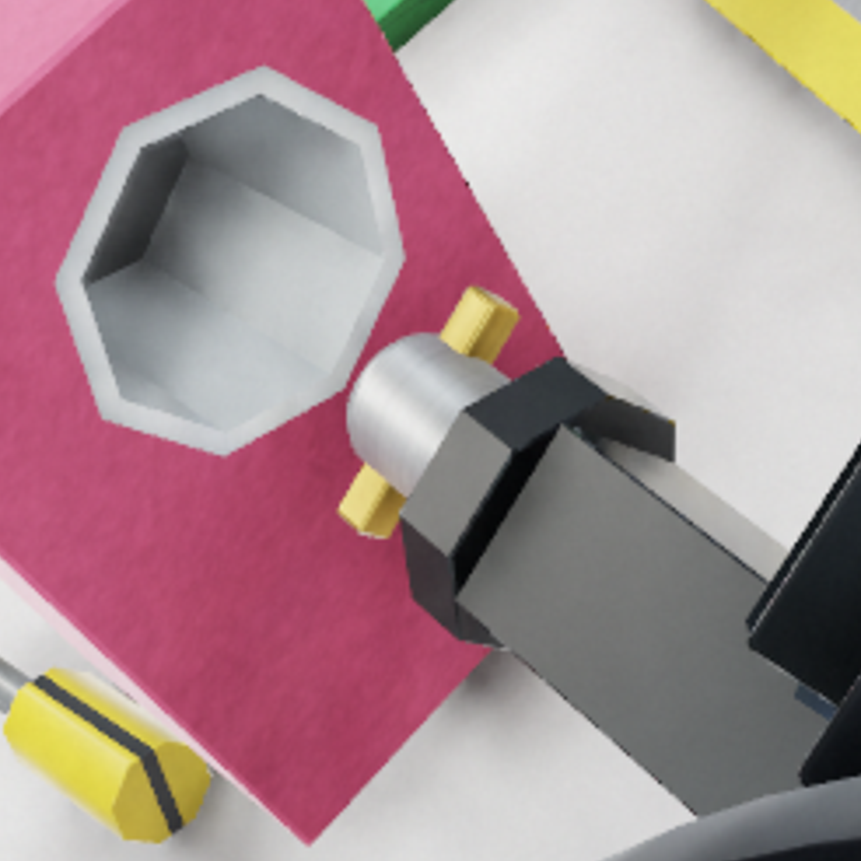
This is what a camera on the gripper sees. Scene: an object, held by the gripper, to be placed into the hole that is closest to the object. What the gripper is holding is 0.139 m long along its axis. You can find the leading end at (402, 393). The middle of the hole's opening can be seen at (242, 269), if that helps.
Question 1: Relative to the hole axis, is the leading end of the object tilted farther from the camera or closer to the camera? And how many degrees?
5 degrees closer
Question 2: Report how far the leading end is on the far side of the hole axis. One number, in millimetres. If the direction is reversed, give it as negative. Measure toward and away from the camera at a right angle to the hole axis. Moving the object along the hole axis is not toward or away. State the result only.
16.3
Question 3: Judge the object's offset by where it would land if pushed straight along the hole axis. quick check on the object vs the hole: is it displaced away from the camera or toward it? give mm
away from the camera, 16.3 mm
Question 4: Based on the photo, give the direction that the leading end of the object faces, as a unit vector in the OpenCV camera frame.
[-0.68, -0.54, 0.49]
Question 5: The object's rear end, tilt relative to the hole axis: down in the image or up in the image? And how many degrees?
7 degrees down
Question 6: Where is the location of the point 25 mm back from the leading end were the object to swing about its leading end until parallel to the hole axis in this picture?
(559, 486)
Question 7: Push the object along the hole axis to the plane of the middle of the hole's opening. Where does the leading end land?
(336, 354)
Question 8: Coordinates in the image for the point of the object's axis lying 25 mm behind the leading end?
(554, 518)
